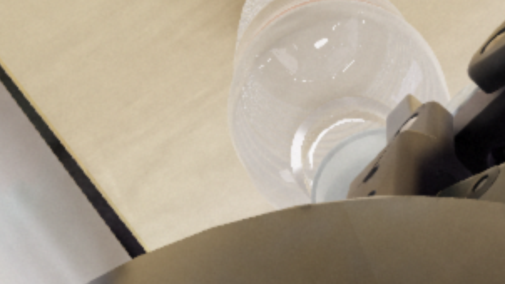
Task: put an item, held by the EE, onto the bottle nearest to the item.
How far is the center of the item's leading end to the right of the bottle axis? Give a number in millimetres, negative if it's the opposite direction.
3.3

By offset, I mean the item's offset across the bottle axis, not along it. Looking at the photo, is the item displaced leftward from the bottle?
No

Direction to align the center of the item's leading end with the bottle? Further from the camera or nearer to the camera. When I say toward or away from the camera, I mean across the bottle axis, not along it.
further

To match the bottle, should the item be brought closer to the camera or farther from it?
Farther

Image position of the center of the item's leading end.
(380, 192)

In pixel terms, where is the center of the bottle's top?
(353, 160)

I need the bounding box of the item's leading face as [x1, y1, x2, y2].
[310, 126, 448, 254]

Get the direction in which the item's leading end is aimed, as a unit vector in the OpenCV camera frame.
[-0.09, -0.42, 0.90]

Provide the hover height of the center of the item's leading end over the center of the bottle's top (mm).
34.9

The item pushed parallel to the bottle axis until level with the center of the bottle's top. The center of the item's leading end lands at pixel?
(362, 143)
